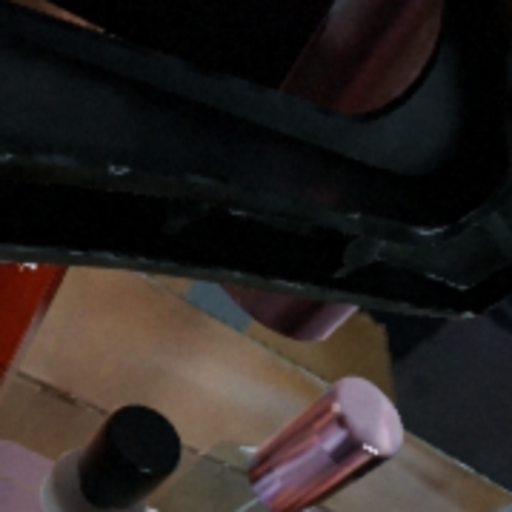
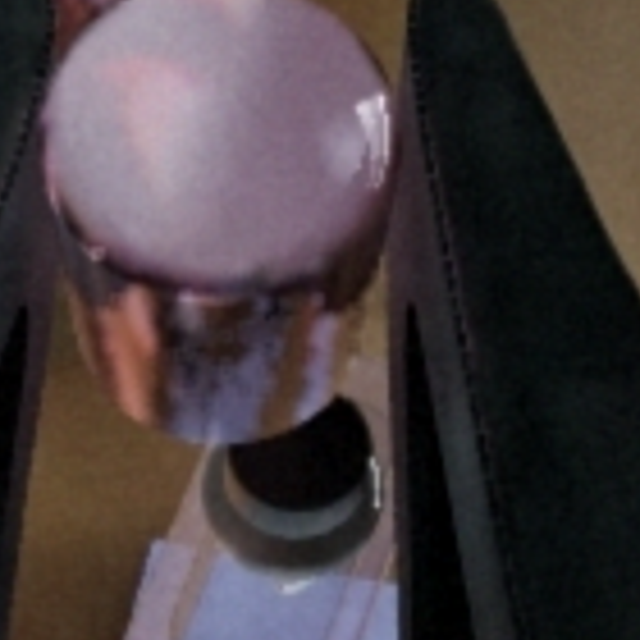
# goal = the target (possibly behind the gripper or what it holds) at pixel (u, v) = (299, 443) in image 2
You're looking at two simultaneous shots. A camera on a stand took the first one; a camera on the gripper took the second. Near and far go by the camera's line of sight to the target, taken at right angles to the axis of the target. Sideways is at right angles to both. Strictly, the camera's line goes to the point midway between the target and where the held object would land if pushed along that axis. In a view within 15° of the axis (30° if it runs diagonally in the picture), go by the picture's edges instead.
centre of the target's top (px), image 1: (147, 437)
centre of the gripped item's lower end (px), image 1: (269, 271)
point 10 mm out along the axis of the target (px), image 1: (184, 395)
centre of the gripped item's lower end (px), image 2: (220, 311)
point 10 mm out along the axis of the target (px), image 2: (304, 408)
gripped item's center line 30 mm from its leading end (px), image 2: (219, 124)
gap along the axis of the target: 26 mm
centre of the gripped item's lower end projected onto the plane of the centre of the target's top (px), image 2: (221, 418)
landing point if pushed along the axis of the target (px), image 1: (157, 404)
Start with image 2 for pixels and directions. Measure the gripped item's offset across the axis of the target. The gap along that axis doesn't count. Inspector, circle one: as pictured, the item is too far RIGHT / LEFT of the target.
Left
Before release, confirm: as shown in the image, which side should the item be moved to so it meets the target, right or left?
Right
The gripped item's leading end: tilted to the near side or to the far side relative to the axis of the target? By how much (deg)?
0°
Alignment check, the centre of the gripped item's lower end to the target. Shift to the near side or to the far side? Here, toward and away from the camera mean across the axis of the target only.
near side
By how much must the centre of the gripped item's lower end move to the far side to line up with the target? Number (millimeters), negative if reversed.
-2
